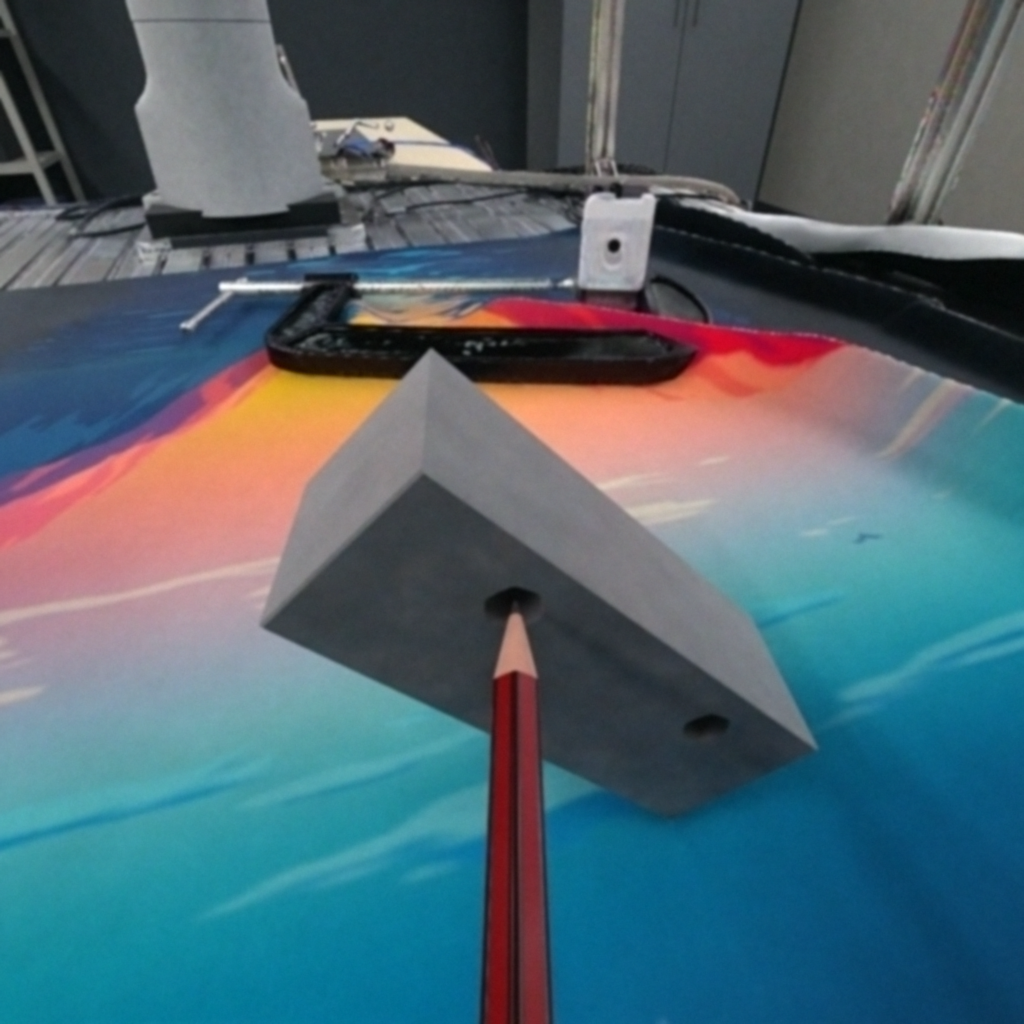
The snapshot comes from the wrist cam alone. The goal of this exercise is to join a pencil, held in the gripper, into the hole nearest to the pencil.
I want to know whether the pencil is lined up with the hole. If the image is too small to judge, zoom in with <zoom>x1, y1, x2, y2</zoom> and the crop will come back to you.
<zoom>370, 510, 620, 760</zoom>
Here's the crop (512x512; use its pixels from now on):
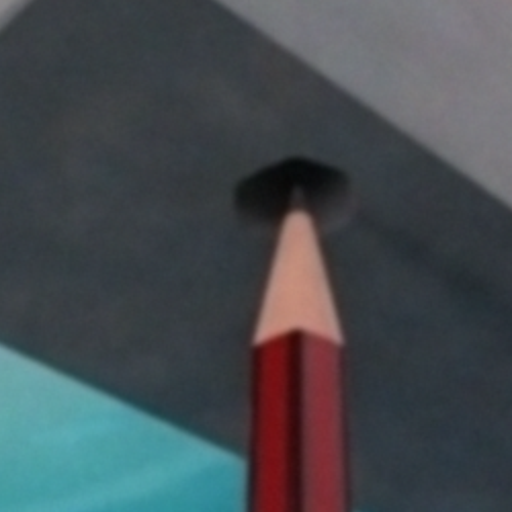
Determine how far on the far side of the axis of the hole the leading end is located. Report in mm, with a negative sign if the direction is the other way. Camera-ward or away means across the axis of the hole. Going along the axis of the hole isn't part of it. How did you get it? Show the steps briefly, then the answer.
Leading end at [298, 187], hole at [294, 202]
Gap along the axis ≈ 2.1 mm
Pushed straight in, it lands at [296, 169]
Its miss has a component of 32.9 px closer to the camera
Scale that way ≈ 8.0 px/mm
Offset = 32.9 / 8.0 = 4.1 mm
Final answer: -4.1
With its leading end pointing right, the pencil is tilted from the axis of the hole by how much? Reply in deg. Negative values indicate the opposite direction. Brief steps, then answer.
Leading end at [298, 187]
20 mm back along its center line: [298, 375]
If it were straight, that would be at [319, 394]
The difference has a component of 19.1 px left
At about 14.2 px/mm, that's 19.1 / 14.2 = 1.3 mm
Its rear end leans asin(1.3 / 20) = 4° that way, so its leading end points right
Final answer: 4
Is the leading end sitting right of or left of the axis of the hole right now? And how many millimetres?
Right, 0.4 mm
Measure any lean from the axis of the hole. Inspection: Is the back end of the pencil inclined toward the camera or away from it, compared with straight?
The back end is inclined 7° toward the camera.
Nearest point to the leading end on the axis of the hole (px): [296, 220]
